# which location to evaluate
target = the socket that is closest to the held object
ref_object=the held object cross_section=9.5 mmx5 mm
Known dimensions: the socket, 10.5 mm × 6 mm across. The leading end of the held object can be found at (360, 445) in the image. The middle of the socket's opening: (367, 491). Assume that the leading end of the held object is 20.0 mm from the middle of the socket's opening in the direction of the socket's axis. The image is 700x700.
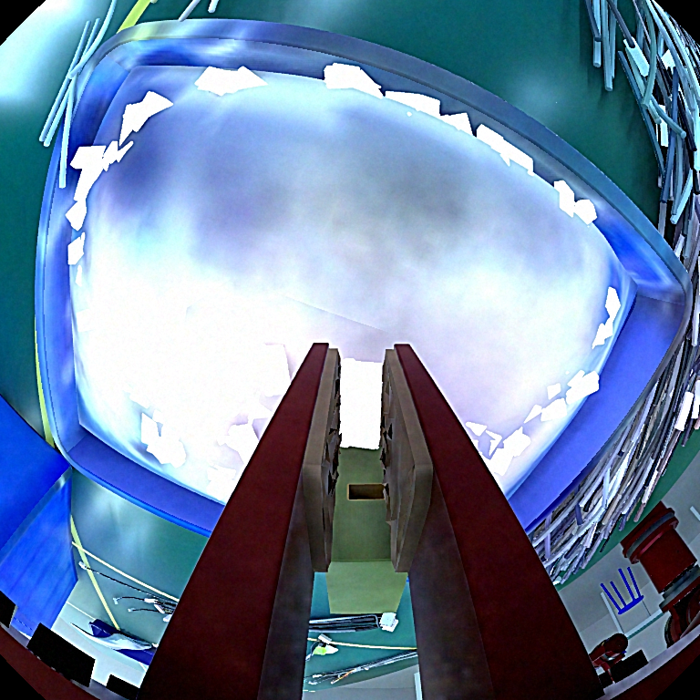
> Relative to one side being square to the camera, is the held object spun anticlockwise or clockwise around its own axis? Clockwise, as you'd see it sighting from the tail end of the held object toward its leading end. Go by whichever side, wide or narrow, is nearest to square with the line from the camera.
Clockwise
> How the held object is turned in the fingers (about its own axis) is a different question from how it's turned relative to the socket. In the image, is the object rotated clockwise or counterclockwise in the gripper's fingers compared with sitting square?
clockwise
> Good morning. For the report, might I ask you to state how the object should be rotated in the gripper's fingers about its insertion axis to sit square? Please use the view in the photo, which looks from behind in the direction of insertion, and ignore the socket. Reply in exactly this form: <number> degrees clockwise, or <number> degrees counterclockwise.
16 degrees counterclockwise
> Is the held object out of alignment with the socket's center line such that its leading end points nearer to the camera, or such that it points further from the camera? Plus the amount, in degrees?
Nearer, 12 deg
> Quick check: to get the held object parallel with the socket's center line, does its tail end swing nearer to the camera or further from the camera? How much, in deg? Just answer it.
Nearer, 12 deg
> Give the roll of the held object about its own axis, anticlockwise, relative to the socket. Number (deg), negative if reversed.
-17
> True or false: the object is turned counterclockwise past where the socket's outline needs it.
False
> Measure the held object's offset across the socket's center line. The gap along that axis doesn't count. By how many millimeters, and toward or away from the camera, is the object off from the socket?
3 mm toward the camera.
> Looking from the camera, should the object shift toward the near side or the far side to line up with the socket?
Far side
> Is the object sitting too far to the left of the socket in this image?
Yes
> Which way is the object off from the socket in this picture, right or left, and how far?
Left, 2 mm
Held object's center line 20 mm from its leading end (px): (362, 363)
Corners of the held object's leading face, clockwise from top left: (344, 438), (381, 443), (377, 452), (338, 446)
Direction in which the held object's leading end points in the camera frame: [-0.01, 0.98, 0.18]
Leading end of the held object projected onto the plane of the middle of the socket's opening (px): (358, 499)
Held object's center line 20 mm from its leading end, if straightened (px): (362, 370)
